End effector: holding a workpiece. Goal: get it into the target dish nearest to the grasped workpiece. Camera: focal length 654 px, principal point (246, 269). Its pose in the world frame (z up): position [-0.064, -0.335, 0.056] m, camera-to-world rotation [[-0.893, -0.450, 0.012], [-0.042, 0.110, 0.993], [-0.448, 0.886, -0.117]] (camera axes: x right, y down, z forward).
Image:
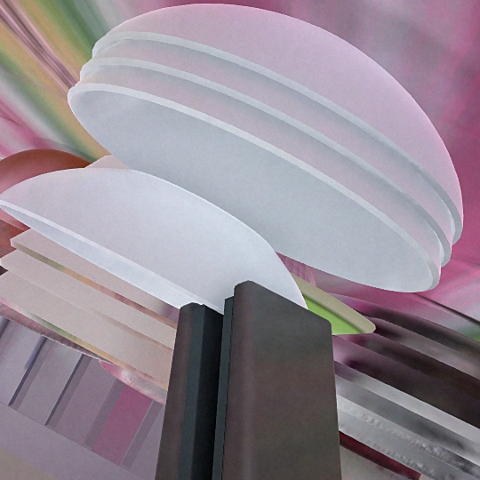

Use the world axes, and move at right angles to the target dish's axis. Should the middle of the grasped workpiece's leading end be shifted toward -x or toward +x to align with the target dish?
-x
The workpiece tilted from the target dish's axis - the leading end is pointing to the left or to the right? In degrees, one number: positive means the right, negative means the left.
1
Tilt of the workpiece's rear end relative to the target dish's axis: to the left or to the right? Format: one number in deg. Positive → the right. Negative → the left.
-1
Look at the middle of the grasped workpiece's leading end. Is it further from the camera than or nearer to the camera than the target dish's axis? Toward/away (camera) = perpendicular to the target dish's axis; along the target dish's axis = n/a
further
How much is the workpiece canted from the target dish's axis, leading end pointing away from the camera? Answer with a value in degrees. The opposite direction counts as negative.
1
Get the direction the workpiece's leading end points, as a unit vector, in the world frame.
[-0.01, 0.02, -1.00]
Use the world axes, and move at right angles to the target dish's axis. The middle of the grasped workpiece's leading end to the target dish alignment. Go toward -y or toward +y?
-y
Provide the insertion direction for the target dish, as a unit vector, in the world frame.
[0.00, 0.00, -1.00]
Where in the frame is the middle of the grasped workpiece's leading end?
(197, 215)
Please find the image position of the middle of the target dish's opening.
(249, 202)
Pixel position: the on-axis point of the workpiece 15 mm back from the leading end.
(166, 272)
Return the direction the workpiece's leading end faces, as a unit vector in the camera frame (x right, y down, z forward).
[0.46, -0.88, 0.14]
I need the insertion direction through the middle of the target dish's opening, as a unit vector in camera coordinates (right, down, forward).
[0.45, -0.89, 0.12]
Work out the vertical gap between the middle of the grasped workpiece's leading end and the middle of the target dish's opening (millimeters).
3.4 mm
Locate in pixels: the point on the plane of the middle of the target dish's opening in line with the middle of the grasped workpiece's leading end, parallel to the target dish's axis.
(204, 202)
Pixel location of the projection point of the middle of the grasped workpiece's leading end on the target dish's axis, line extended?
(241, 217)
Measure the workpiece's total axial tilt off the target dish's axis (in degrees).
1°
